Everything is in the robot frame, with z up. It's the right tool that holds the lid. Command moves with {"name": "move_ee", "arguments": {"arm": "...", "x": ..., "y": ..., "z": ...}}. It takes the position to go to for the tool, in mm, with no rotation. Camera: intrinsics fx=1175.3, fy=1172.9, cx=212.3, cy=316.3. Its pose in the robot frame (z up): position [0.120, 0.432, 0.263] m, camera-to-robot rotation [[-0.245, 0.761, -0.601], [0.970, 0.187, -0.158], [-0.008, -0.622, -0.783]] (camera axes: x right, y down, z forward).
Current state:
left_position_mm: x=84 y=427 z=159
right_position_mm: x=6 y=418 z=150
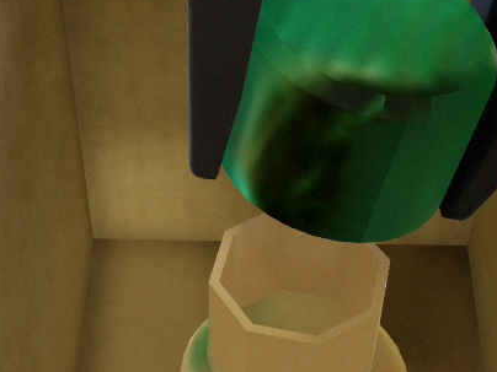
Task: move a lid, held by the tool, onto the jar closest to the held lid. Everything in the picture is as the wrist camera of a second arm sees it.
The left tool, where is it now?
x=84 y=427 z=159
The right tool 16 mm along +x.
{"name": "move_ee", "arguments": {"arm": "right", "x": 22, "y": 418, "z": 150}}
